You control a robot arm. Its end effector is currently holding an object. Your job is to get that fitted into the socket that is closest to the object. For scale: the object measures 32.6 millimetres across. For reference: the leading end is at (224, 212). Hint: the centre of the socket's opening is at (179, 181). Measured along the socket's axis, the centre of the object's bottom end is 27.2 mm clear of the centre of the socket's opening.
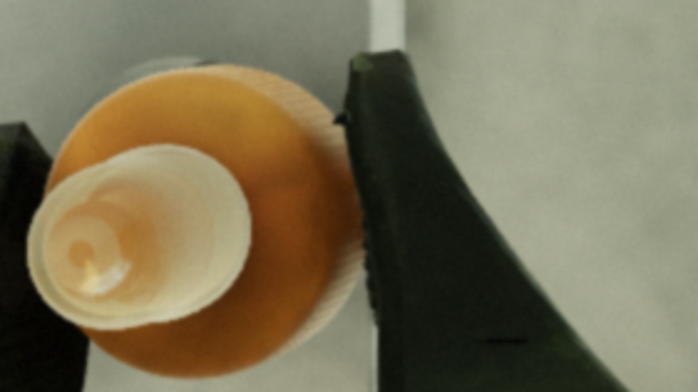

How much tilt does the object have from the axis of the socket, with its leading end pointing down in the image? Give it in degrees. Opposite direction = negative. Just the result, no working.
5
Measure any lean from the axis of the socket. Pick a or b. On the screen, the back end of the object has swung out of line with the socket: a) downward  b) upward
b
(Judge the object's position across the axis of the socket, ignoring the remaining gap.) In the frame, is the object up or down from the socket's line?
It's down from the line in the frame.
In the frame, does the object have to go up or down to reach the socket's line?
It has to go up in the frame.
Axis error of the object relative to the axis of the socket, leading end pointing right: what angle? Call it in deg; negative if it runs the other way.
1
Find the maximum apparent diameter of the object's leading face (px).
297 px
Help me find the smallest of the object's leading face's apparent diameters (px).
285 px
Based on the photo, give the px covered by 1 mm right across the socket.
7.2
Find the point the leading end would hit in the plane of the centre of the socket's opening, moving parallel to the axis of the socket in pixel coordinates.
(269, 188)
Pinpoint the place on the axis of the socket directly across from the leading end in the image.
(118, 203)
